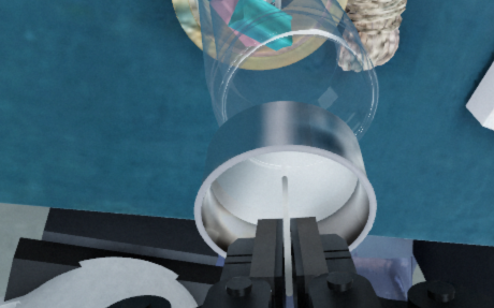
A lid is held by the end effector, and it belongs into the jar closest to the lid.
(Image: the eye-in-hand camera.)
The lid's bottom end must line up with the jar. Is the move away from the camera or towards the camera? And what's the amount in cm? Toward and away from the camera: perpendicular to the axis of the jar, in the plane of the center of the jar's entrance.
0.5 cm away
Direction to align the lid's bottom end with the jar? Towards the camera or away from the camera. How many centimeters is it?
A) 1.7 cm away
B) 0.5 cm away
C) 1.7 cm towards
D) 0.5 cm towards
B
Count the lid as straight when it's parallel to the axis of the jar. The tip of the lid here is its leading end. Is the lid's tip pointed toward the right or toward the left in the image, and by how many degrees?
Toward the right, 9°
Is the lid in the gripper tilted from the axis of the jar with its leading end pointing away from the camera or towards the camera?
Towards
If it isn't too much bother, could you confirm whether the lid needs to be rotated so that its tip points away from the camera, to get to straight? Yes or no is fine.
Yes
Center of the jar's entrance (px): (299, 105)
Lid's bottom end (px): (284, 162)
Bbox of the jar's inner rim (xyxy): [226, 36, 370, 165]
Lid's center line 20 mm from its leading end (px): (285, 210)
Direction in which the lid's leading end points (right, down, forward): [-0.06, -0.60, 0.79]
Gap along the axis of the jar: 3.8 cm
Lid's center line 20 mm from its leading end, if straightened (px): (295, 203)
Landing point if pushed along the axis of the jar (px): (267, 102)
